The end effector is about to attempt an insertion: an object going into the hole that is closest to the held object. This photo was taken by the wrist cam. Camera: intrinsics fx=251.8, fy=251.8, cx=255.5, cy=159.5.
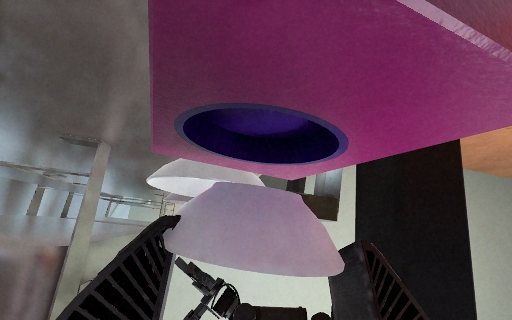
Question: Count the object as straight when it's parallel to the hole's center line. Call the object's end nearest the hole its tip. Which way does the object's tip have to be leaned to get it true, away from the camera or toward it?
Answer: Away
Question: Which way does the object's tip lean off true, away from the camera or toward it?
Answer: Toward
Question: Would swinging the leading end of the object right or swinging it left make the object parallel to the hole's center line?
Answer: Left
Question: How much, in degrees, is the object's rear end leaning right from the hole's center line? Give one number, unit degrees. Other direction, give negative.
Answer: -2
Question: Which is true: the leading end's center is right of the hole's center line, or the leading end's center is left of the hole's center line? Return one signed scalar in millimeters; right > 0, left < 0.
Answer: 1.3
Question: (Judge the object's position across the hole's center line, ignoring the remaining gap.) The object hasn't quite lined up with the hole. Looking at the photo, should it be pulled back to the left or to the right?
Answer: It should be pulled back to the left.
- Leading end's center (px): (257, 190)
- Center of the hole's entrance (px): (259, 143)
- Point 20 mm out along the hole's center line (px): (254, 190)
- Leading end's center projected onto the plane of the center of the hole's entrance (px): (262, 146)
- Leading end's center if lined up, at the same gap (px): (254, 188)
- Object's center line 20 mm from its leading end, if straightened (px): (251, 240)
